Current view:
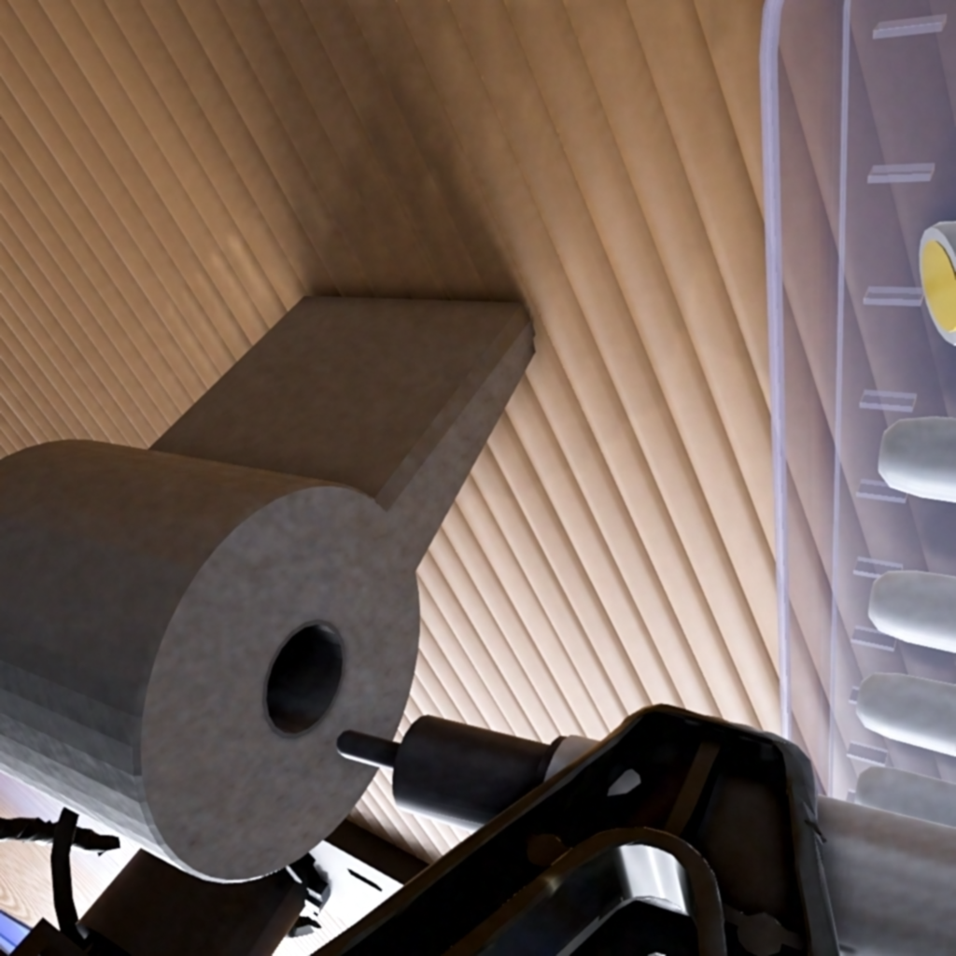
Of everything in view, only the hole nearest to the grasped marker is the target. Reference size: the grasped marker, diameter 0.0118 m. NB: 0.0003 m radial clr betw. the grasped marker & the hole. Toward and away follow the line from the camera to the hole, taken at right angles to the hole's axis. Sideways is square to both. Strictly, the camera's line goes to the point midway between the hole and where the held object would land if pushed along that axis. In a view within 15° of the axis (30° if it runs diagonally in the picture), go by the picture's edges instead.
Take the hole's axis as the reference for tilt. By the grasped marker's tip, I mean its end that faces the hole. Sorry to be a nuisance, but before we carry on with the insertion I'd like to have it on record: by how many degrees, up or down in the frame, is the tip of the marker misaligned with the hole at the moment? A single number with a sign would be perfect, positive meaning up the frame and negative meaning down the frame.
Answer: -4°
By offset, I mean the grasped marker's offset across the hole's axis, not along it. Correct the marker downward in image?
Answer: No
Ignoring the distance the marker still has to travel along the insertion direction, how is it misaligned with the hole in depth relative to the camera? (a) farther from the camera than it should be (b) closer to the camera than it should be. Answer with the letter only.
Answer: b
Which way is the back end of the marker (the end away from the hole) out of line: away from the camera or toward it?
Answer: Away from the camera
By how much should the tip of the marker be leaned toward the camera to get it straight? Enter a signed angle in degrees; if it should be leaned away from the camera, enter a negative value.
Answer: -3°
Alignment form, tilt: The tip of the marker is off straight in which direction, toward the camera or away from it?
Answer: The tip is off straight by 3° toward the camera.
